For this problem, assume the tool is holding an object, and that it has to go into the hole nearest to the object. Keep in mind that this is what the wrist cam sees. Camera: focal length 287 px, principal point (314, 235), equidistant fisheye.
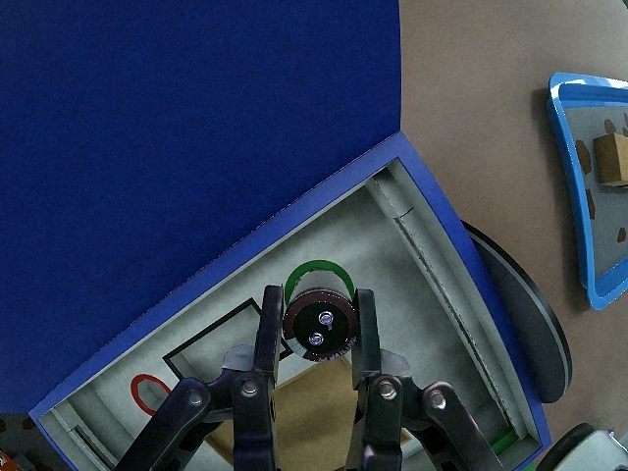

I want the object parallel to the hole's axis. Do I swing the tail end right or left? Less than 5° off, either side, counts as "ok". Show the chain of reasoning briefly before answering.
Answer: Leading end at (320, 297)
50 mm back along its center line: (321, 333)
If it were straight, that would be at (324, 328)
The difference has a component of 3.2 px left
At about 2.67 px/mm, that's 3.2 / 2.67 = 1.2 mm
Its tail end leans asin(1.2 / 50) = 1° that way, so its leading end points right
Final answer: ok

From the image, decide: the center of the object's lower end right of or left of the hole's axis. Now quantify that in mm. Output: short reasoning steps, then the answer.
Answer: Leading end at (320, 297), hole at (319, 294)
Gap along the axis ≈ 22.6 mm
Pushed straight in, it lands at (319, 288)
Its miss has a component of 0.2 px right
Scale that way ≈ 1.61 px/mm
Offset = 0.2 / 1.61 = 0.1 mm
Final answer: 0.1 mm right

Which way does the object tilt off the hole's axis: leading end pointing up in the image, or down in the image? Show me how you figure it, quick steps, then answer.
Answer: Leading end at (320, 297)
50 mm back along its center line: (321, 333)
If it were straight, that would be at (324, 328)
The difference has a component of 4.6 px down in the image
At about 2.46 px/mm, that's 4.6 / 2.46 = 1.9 mm
Its tail end leans asin(1.9 / 50) = 2° that way, so its leading end points up in the image
Final answer: Up

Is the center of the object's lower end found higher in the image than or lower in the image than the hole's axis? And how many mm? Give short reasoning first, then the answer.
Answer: Leading end at (320, 297), hole at (319, 294)
Gap along the axis ≈ 22.6 mm
Pushed straight in, it lands at (319, 288)
Its miss has a component of 6.3 px up in the image
Scale that way ≈ 1.56 px/mm
Offset = 6.3 / 1.56 = 4.0 mm
Final answer: 4.0 mm higher
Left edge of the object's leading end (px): (292, 296)
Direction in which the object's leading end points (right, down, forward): [0.02, -0.06, 1.00]
